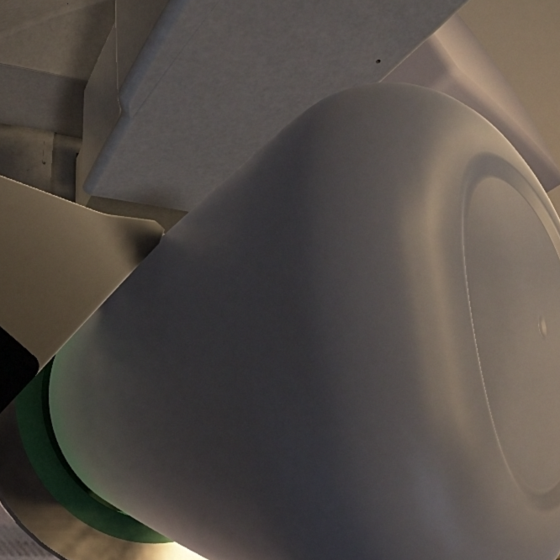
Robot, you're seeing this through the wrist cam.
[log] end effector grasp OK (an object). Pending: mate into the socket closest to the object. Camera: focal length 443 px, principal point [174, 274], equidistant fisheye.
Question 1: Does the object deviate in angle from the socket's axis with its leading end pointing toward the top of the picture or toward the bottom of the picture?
up

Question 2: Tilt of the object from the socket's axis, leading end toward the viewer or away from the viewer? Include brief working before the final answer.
If it were straight, the object would be seen about 28° from end-on
It's seen about 23° from end-on
Its rear end leans 28 - 23 = 5° toward the viewer, so its leading end points away from the viewer
Answer: away

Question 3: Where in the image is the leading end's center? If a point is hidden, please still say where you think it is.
[172, 396]

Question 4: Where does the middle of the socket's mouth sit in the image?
[161, 399]

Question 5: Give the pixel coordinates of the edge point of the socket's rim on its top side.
[121, 290]

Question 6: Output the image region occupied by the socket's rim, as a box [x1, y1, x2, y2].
[42, 287, 259, 519]

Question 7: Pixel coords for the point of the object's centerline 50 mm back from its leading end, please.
[274, 383]

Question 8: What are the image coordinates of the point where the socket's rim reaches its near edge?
[48, 438]

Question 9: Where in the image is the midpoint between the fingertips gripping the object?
[271, 362]

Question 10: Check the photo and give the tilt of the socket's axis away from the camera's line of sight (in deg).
26 degrees

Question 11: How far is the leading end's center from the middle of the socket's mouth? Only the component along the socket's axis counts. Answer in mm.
9.5 mm

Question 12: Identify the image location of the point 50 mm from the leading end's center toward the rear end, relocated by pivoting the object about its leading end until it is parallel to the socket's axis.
[282, 352]

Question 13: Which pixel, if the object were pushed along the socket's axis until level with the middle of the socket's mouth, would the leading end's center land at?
[159, 401]
